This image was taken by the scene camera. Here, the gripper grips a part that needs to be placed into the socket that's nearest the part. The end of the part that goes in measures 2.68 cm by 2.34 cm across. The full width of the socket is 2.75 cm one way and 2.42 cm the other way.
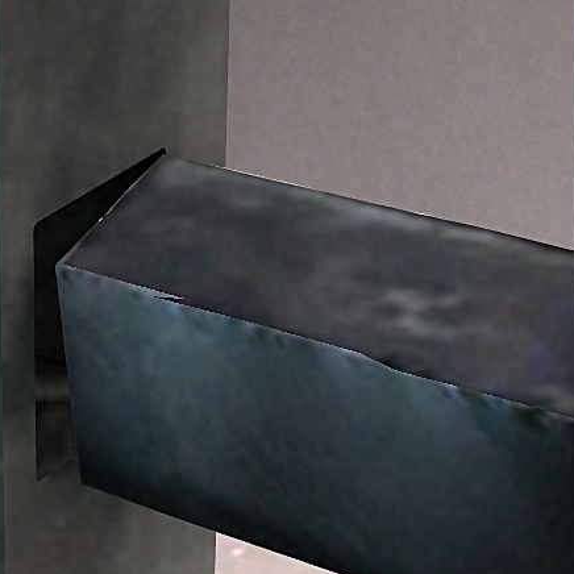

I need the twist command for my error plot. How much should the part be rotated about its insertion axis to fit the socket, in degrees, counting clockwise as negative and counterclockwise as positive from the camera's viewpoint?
-11.6°

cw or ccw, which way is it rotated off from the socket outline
ccw
